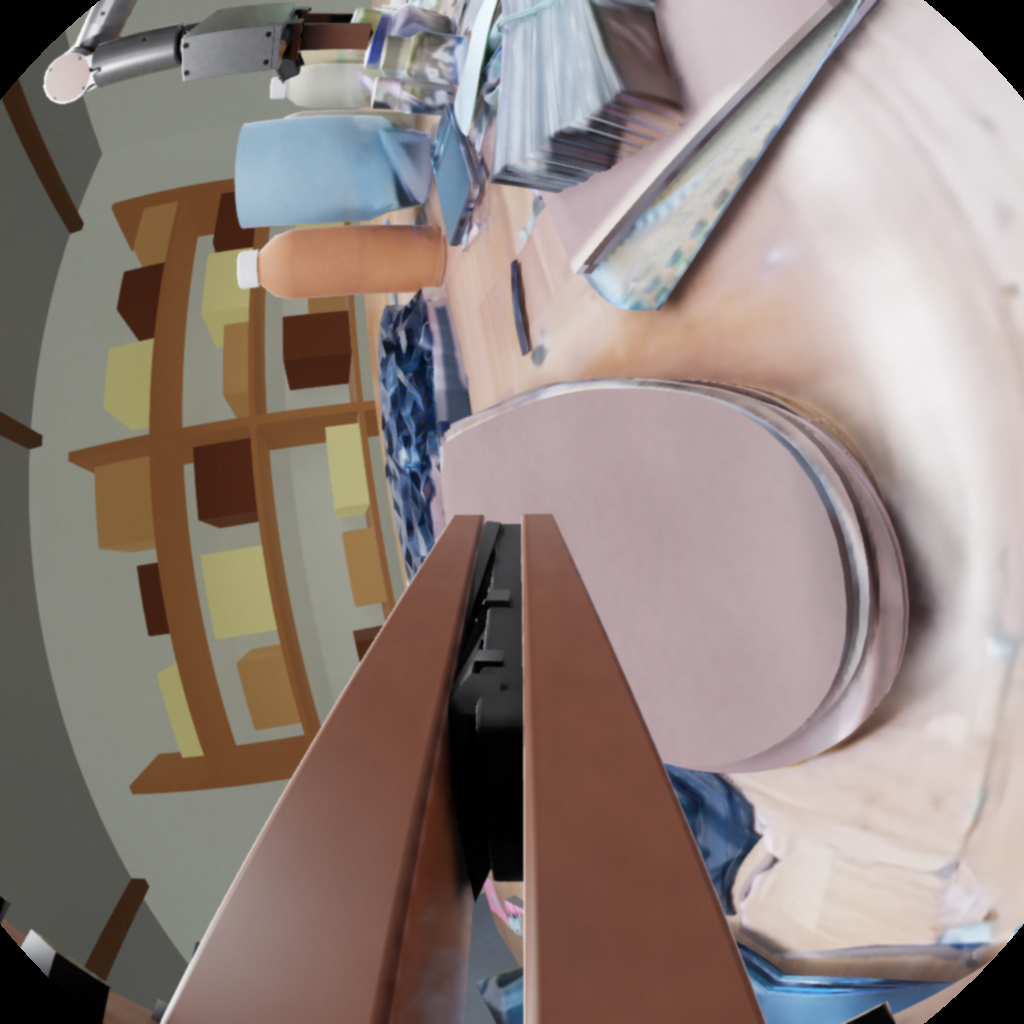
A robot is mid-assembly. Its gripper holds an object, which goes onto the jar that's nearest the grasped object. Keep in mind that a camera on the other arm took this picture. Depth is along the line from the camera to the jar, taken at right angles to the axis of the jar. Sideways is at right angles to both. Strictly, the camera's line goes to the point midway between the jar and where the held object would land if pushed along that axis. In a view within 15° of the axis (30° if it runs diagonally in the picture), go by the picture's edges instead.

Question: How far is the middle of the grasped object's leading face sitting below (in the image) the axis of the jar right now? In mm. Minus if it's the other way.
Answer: -21.3
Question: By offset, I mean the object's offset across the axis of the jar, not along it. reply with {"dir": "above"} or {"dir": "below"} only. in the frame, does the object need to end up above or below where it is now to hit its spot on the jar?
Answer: {"dir": "below"}
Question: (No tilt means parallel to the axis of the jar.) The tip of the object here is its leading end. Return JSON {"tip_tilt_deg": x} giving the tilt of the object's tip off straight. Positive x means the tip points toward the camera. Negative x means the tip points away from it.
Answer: {"tip_tilt_deg": -2}
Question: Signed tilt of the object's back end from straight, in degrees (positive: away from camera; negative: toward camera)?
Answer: -2°
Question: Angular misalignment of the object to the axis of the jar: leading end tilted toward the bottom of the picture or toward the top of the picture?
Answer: Down
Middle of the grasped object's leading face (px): (372, 32)
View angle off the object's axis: 84°
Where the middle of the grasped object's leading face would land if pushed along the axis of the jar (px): (386, 33)
